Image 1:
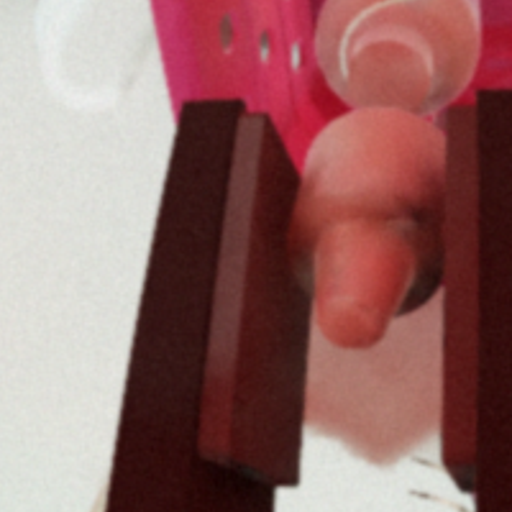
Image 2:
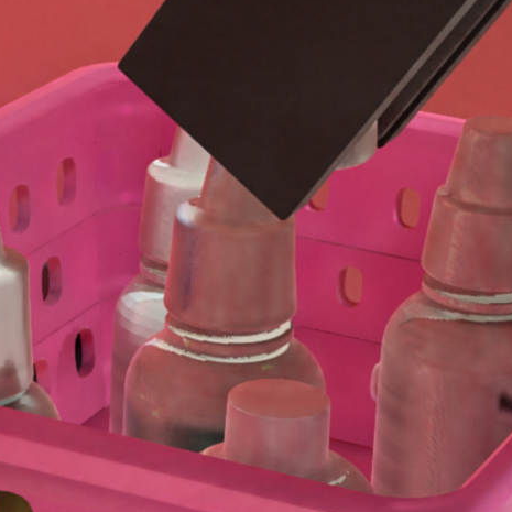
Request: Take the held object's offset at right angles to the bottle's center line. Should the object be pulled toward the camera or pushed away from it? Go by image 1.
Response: pushed
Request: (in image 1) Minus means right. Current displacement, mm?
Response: -2 mm
